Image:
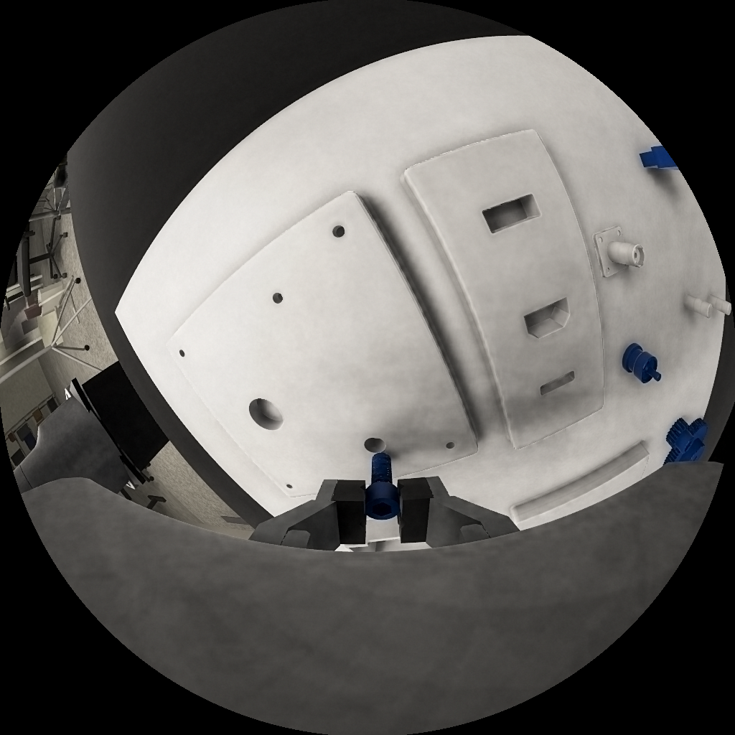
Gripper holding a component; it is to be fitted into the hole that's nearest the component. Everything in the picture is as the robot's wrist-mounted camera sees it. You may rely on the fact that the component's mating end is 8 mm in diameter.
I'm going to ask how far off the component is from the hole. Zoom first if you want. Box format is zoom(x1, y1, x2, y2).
zoom(290, 380, 420, 510)
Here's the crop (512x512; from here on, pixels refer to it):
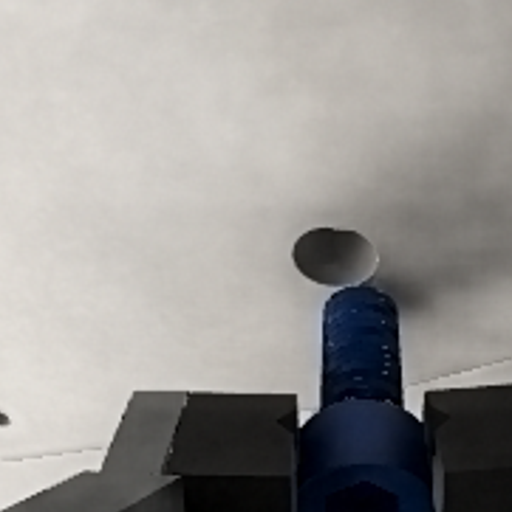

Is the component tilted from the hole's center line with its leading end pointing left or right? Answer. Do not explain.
Left

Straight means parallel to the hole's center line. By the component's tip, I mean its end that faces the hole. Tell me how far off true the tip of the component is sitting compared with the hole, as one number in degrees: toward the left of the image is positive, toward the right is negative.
5.0°

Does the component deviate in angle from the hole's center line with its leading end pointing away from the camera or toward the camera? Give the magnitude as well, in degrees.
Away, 8.6°

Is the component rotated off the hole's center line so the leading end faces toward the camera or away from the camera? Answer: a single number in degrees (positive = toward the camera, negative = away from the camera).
-8.6

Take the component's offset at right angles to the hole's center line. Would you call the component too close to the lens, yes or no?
No

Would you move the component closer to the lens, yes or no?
Yes

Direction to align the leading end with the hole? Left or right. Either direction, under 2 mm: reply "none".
Left

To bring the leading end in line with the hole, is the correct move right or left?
Left
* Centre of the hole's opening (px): (335, 258)
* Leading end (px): (360, 311)
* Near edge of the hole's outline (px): (338, 228)
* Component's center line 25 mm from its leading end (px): (362, 482)
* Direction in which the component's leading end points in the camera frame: [0.03, -0.32, 0.95]
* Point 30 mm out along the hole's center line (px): (295, 490)
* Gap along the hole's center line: 0.3 cm
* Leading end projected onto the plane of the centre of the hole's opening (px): (362, 294)
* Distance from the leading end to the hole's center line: 0.6 cm
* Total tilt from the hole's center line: 9.9°
